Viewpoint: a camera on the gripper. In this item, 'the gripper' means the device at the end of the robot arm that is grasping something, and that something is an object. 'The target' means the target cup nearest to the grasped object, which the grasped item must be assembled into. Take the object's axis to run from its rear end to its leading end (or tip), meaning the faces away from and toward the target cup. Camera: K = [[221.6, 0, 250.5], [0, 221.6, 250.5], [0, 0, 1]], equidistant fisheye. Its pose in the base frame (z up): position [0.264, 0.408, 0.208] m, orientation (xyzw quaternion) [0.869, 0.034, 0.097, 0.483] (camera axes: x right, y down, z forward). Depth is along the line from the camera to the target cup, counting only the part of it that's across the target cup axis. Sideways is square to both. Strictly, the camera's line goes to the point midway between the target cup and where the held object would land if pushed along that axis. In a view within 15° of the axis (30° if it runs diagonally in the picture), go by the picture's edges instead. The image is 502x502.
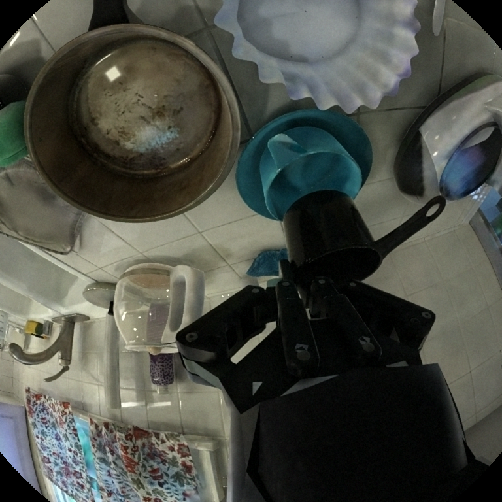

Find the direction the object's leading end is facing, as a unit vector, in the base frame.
[0.06, -0.03, -1.00]
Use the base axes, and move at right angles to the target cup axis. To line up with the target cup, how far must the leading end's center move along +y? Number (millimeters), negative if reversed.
15.0
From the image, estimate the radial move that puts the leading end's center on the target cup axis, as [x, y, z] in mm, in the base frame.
[-4.5, 15.0, 0.0]
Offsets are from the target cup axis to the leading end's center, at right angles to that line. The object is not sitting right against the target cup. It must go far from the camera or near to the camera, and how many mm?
Near to the camera, by 14.6 mm.
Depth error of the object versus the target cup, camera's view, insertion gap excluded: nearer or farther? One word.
farther
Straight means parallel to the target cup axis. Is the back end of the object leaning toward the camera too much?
Yes
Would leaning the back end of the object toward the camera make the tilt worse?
Yes
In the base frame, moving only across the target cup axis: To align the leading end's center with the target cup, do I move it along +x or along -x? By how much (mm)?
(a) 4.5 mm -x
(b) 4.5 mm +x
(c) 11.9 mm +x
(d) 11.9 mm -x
a
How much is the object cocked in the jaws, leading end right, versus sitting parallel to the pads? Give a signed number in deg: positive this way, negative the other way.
-3
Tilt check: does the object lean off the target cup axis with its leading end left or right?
right
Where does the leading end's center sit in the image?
(319, 216)
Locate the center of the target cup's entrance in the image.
(316, 193)
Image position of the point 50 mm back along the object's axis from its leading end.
(334, 262)
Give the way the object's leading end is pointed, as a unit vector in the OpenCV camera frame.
[-0.08, -0.83, 0.55]
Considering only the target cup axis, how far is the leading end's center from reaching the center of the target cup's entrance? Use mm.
14.3 mm
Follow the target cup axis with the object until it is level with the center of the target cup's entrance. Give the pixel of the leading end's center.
(314, 204)
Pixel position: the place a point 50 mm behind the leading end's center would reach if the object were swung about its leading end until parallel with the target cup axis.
(337, 263)
